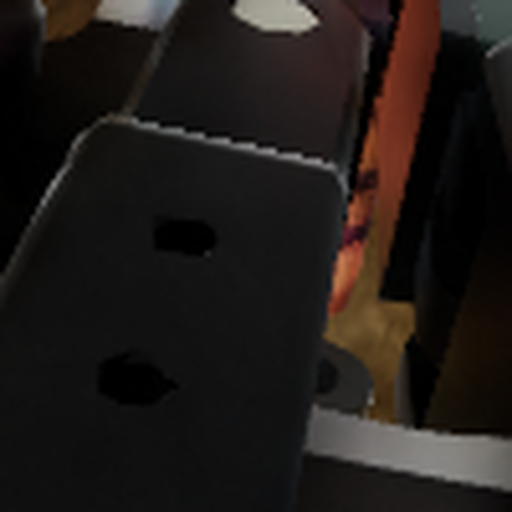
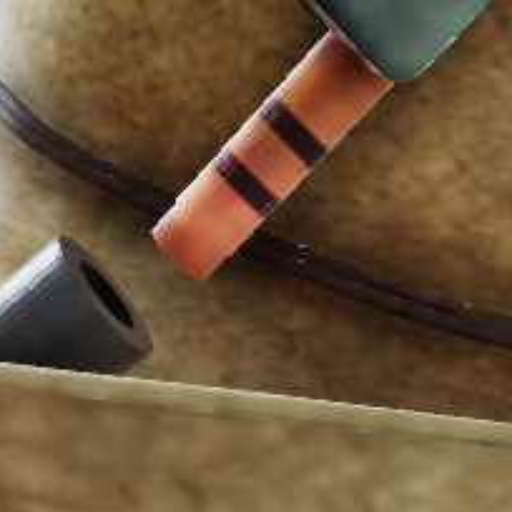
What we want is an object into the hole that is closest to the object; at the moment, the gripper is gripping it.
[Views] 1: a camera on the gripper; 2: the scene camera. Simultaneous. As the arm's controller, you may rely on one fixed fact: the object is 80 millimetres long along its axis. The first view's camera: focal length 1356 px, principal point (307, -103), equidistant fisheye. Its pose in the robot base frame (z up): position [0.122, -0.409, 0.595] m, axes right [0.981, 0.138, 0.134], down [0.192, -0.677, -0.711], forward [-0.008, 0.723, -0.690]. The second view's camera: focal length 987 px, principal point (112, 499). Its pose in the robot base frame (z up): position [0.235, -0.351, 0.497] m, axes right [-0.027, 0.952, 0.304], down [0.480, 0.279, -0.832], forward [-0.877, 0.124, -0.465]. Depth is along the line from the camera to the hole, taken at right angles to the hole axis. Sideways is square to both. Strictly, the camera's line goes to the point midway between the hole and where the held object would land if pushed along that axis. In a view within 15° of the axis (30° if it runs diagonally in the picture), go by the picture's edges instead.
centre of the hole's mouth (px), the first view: (298, 371)
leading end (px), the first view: (314, 297)
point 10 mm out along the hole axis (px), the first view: (316, 289)
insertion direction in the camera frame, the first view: [-0.19, 0.96, 0.20]
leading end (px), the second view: (175, 257)
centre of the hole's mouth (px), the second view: (107, 294)
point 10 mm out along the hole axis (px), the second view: (179, 235)
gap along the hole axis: 8.2 mm
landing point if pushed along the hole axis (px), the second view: (116, 305)
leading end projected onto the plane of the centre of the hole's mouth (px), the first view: (299, 363)

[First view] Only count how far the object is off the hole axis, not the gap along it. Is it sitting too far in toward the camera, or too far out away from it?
Too far out away from it

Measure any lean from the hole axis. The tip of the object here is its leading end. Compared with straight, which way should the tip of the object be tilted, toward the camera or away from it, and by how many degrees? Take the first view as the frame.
Toward the camera, 8.4°

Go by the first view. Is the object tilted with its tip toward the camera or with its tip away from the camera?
It's tilted 8.4° with its tip away from the camera.
